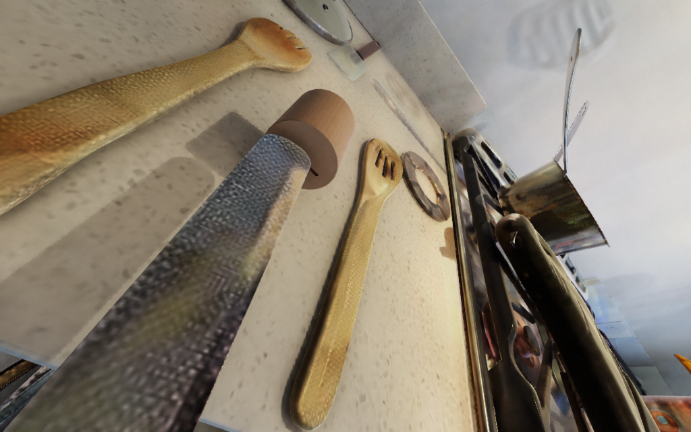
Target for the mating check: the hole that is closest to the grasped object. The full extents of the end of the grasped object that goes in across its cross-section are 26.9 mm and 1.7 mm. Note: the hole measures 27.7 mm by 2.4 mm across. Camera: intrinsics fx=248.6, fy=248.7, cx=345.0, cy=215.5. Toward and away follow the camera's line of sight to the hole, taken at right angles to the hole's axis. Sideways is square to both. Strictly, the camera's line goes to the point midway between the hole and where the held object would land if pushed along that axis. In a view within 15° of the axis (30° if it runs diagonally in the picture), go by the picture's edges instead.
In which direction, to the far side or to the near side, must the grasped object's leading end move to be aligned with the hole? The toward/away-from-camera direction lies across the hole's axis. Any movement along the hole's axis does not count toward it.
Far side
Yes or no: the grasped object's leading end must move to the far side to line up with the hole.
Yes
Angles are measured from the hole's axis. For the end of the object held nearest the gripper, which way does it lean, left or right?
right
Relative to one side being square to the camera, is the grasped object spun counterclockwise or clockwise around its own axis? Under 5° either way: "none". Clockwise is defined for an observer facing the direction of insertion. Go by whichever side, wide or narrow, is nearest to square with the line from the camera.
none
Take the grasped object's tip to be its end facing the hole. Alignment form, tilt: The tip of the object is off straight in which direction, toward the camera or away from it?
The tip is off straight by 5° away from the camera.
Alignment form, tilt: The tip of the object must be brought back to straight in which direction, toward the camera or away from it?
The tip must be brought back 5° toward the camera.
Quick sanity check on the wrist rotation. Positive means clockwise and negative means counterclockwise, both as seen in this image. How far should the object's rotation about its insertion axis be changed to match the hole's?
16°
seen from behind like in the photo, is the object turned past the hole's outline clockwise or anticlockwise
anticlockwise
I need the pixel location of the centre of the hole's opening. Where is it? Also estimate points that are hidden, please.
(300, 158)
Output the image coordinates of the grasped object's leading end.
(291, 142)
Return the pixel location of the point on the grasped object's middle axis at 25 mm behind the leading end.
(277, 169)
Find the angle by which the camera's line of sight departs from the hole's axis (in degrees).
38
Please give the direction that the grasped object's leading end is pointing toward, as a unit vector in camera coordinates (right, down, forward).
[0.11, -0.68, 0.72]
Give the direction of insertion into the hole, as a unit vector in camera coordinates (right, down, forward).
[0.22, -0.68, 0.70]
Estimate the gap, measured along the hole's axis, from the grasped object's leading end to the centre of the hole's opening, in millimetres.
3.4
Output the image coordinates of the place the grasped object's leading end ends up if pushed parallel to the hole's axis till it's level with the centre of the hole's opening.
(294, 139)
